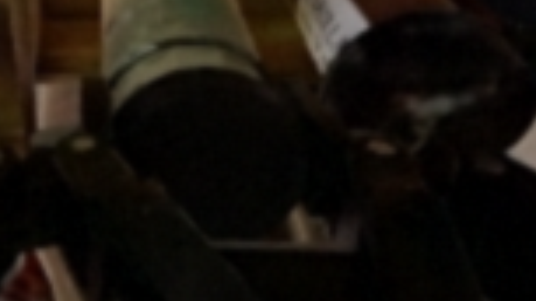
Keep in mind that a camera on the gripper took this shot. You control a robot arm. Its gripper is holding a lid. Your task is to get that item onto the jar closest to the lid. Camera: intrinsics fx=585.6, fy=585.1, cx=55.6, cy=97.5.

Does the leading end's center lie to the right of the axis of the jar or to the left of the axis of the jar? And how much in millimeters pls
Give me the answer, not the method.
right, 0.5 mm

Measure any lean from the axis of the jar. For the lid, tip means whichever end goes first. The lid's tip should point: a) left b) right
b

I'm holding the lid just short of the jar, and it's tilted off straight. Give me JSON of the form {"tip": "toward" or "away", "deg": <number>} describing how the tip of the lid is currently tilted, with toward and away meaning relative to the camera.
{"tip": "away", "deg": 10}

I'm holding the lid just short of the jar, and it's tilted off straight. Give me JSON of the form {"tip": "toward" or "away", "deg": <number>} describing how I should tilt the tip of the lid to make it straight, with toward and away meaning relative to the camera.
{"tip": "toward", "deg": 10}
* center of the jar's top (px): (190,131)
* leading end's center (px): (196,153)
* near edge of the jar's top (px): (177,67)
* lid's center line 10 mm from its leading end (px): (204,175)
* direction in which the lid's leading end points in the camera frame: [0.01, -0.46, 0.89]
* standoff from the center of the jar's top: 8.1 mm
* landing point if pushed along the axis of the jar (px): (192,132)
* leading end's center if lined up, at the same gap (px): (194,152)
